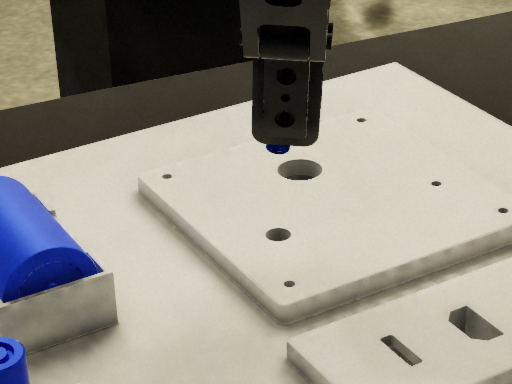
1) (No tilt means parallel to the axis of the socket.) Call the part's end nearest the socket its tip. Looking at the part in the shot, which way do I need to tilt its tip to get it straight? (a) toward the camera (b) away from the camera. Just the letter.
a

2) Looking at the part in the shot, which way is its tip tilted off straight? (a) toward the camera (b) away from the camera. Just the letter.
b

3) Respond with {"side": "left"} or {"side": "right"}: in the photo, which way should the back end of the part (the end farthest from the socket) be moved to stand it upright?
{"side": "left"}
